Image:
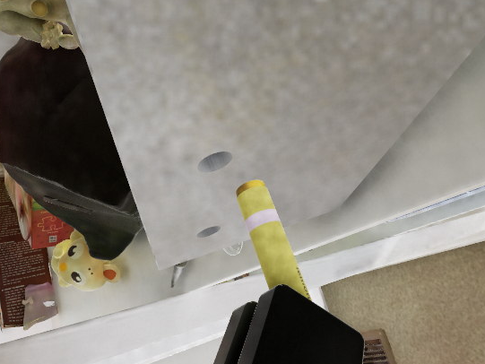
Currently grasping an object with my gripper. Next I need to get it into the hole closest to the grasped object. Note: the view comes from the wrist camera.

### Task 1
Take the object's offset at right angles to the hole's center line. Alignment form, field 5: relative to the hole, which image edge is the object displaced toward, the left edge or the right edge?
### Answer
Right edge
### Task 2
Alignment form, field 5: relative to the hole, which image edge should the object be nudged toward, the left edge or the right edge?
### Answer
Left edge
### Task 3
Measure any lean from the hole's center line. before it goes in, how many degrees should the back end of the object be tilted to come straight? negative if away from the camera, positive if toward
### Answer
-2°
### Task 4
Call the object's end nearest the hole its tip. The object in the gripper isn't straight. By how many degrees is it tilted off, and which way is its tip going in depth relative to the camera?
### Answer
2°, tip away from the camera
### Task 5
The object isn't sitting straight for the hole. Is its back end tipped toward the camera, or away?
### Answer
Toward
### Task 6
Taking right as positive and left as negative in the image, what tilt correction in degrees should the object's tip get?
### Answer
-2°
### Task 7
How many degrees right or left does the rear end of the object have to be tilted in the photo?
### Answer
2° right.
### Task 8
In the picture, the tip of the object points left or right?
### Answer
right
